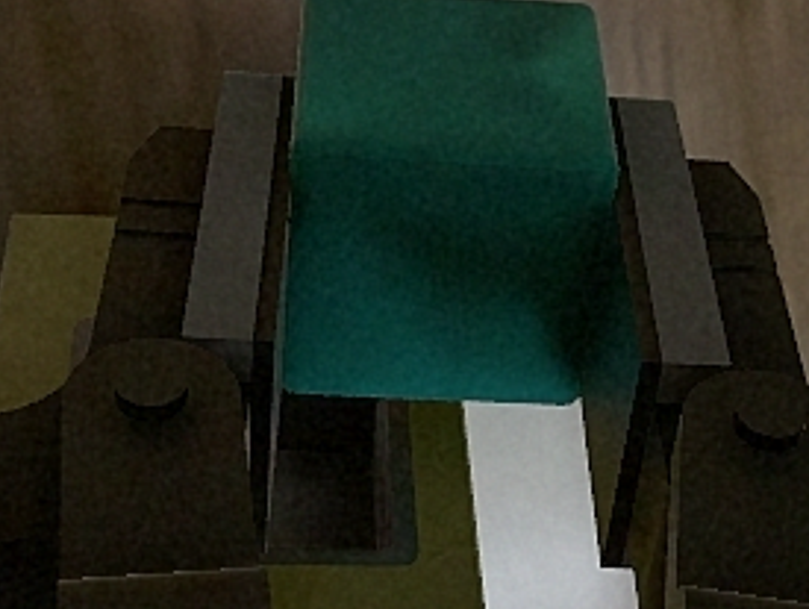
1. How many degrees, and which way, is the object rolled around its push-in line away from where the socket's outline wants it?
3° clockwise.
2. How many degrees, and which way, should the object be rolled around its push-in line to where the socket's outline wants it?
3° counterclockwise.
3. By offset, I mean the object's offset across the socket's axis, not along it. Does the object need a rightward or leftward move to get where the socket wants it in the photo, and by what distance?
Leftward, 16.5 mm
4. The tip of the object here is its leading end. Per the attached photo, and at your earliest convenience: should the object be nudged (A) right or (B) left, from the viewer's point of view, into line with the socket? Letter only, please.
B
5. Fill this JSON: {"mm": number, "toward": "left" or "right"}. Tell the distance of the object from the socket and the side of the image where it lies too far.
{"mm": 16.5, "toward": "right"}
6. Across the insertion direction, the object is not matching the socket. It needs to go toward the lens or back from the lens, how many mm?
Toward the lens, 6.8 mm.
